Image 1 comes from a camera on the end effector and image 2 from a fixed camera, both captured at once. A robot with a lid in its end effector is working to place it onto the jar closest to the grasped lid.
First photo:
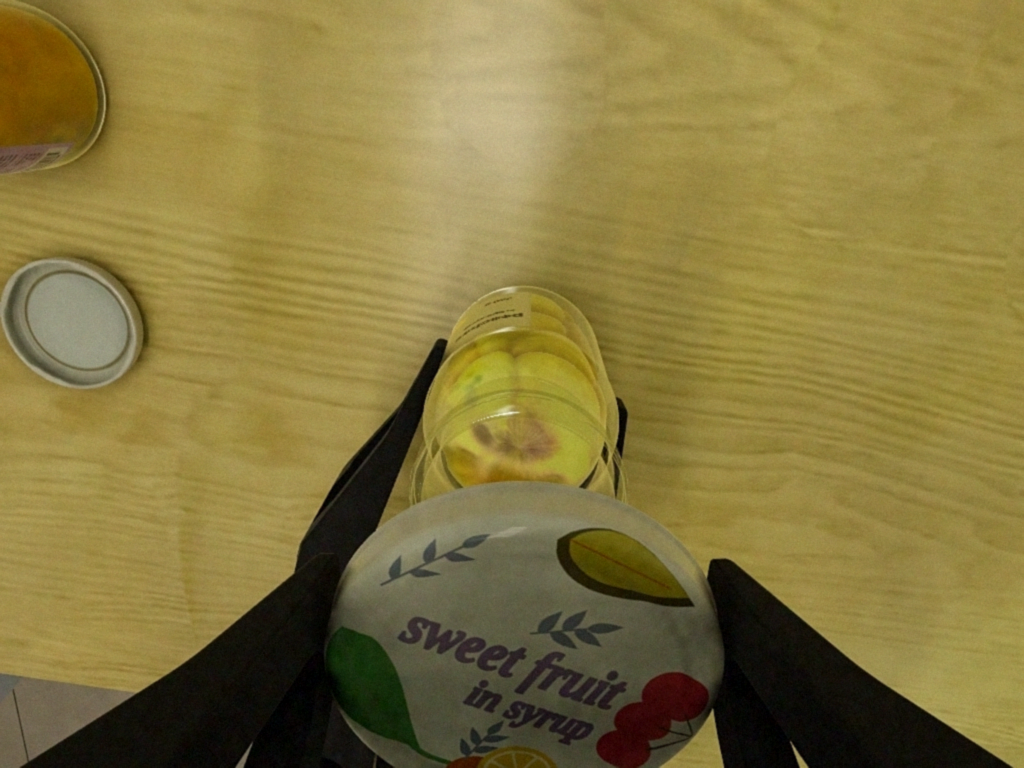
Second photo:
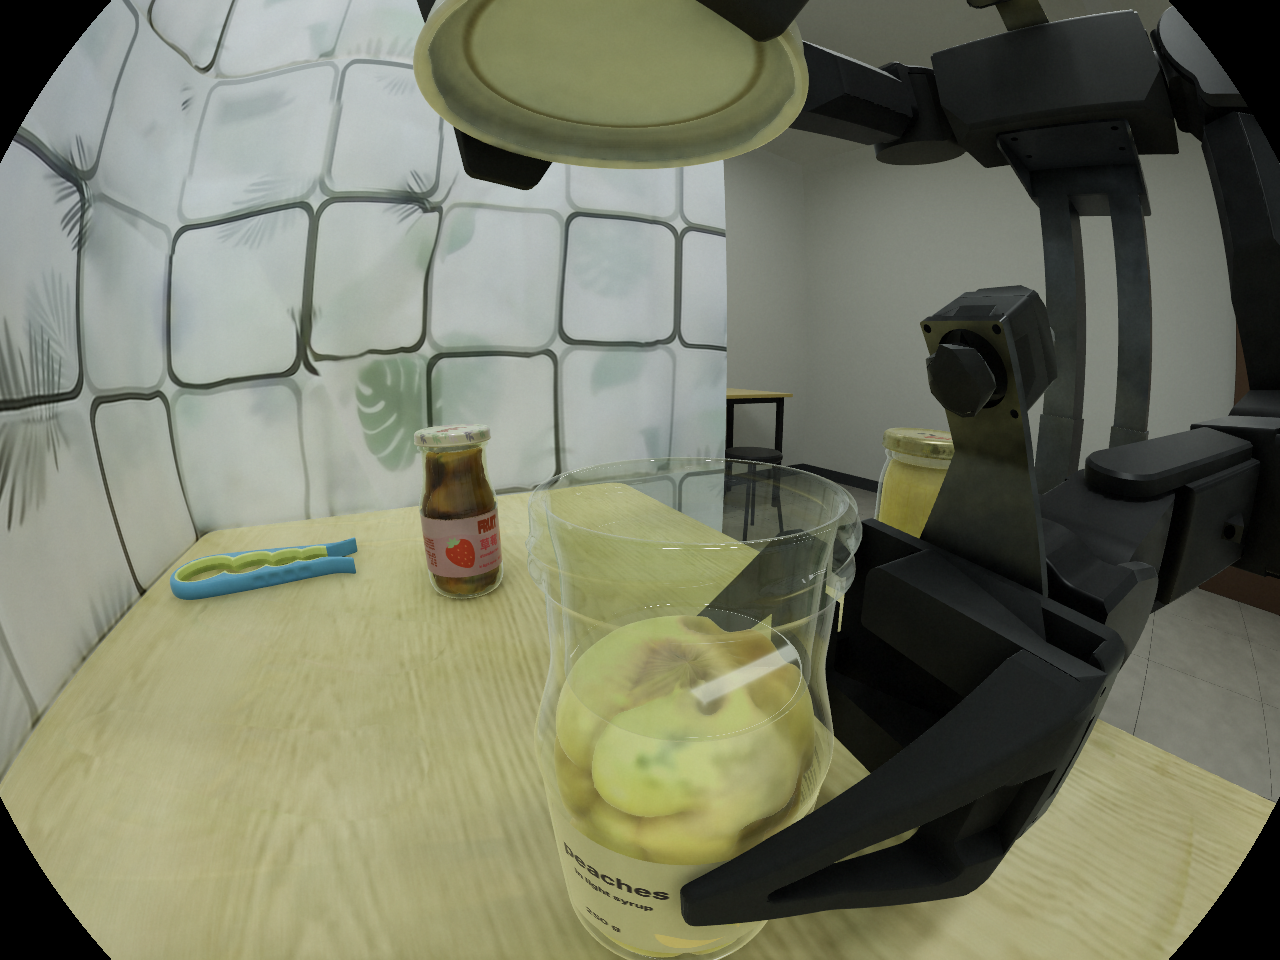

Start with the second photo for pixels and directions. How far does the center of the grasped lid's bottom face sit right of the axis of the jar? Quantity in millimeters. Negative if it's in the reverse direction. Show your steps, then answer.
Leading end at (607, 93), jar at (693, 486)
Gap along the axis ≈ 63.2 mm
Pushed straight on, it lands at (609, 499)
Its miss has a component of 83.8 px left
Scale that way ≈ 6.4 px/mm
Offset = 83.8 / 6.4 = 13.1 mm
Answer: -13.1

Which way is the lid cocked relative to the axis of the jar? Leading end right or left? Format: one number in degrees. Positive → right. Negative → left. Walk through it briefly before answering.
Leading end at (607, 93)
10 mm back along its center line: (613, 48)
If it were straight, that would be at (608, 46)
The difference has a component of 4.8 px right
At about 6.33 px/mm, that's 4.8 / 6.33 = 0.8 mm
Its tail end leans asin(0.8 / 10) = 5° that way, so its leading end points left
Answer: -5

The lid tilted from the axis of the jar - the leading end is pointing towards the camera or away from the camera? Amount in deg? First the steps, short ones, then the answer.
If it were straight, the lid would be seen about 121° from end-on
It's seen about 124° from end-on
Its tail end leans 124 - 121 = 3° away from the camera, so its leading end points towards the camera
Answer: Towards, 3 degrees

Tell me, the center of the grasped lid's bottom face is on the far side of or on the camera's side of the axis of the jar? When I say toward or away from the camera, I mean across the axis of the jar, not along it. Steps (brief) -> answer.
The second photo: leading end at (607, 93), jar at (693, 486)
The first photo: leading end at (523, 637), jar at (517, 509)
Let g be the gap along the axis, d the offset away from the second photo's camera, and s the offset to the right in the second photo
s ≈ -13.1 mm
In the second photo it looks 59.0 mm out along the axis: 0.97 g + 0.24 d + 0.02 s = 59.0
In the first photo it looks 1.4 mm across the axis (right is positive): 0.8 d - 0.6 s = 1.4
Solving: g = 63.1 mm, d = -8.1 mm
Answer: Camera's side

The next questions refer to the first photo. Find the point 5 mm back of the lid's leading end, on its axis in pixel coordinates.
(522, 663)

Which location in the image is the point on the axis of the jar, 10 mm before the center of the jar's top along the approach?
(517, 531)

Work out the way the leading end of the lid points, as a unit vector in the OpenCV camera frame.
[0.02, -0.45, 0.89]

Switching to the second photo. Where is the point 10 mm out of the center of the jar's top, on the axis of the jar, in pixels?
(694, 426)

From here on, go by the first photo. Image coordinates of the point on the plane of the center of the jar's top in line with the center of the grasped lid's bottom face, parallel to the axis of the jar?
(525, 454)
